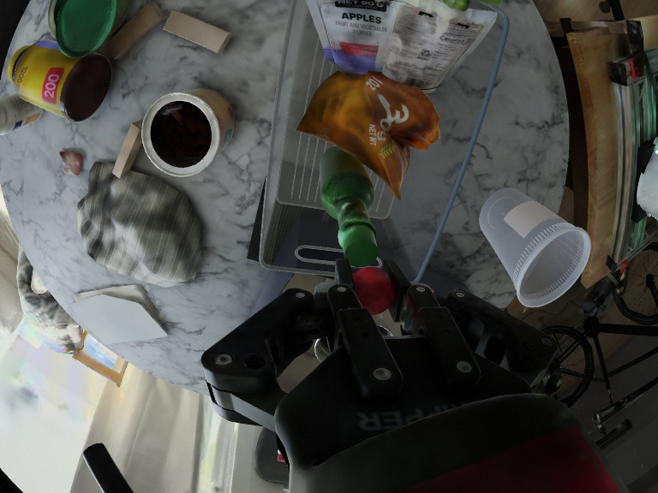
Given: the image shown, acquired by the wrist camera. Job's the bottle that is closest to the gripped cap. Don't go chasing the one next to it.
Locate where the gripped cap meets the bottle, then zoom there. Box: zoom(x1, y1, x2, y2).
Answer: zoom(300, 200, 420, 320)
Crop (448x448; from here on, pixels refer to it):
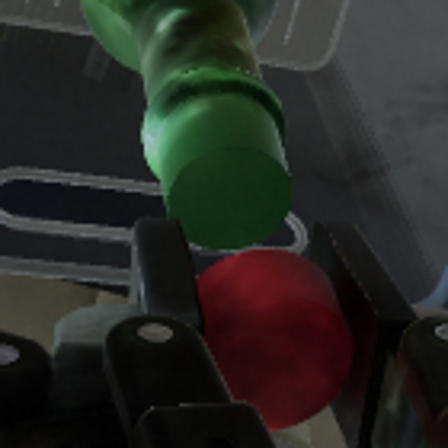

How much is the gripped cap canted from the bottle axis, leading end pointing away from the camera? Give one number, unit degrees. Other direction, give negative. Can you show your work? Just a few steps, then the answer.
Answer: Leading end at [256, 315]
10 mm back along its center line: [269, 356]
If it were straight, that would be at [267, 362]
The difference has a component of 5.3 px closer to the camera
At about 4.89 px/mm, that's 5.3 / 4.89 = 1.1 mm
Its tail end leans asin(1.1 / 10) = 6° that way, so its leading end points farther from the camera
=> 6

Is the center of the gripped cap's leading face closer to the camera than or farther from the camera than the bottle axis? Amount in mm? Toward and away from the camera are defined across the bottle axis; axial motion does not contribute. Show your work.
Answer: Leading end at [256, 315], bottle at [230, 201]
Gap along the axis ≈ 23.0 mm
Pushed straight on, it lands at [236, 223]
Its miss has a component of 22.6 px farther from the camera
Scale that way ≈ 4.8 px/mm
Offset = 22.6 / 4.8 = 4.7 mm
=> Farther, 4.7 mm

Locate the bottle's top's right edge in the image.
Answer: [293, 186]

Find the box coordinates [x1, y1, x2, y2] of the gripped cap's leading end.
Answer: [177, 247, 334, 378]

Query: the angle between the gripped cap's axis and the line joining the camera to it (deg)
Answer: 37°

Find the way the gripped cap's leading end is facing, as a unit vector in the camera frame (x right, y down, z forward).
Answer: [-0.06, -0.46, 0.88]

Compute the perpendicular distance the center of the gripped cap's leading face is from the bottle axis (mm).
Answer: 4.7 mm
